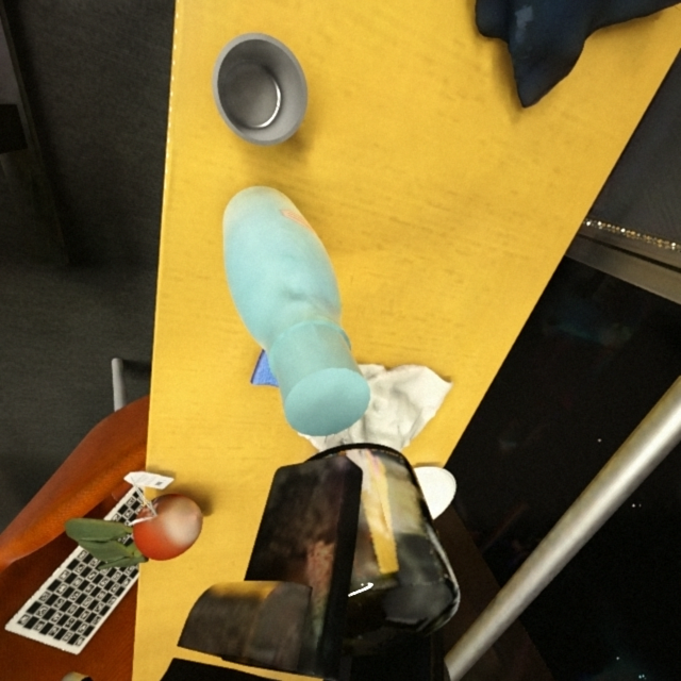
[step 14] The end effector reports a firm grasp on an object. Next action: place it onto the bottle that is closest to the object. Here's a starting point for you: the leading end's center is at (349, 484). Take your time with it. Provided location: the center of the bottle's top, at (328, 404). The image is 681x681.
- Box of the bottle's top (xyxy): [283, 367, 371, 437]
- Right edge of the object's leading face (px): (411, 467)
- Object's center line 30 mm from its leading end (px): (373, 607)
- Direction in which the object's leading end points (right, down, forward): [-0.15, -0.58, 0.80]
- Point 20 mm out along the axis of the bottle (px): (344, 446)
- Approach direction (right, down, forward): [-0.27, -0.51, 0.82]
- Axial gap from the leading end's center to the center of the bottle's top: 33.8 mm
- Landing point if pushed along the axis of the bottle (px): (322, 406)
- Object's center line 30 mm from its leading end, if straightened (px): (389, 599)
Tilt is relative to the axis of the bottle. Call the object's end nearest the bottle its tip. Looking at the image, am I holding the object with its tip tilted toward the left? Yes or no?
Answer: No
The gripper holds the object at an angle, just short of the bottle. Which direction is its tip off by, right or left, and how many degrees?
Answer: Right, 7 degrees
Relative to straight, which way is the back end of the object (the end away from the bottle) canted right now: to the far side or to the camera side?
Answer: Far side
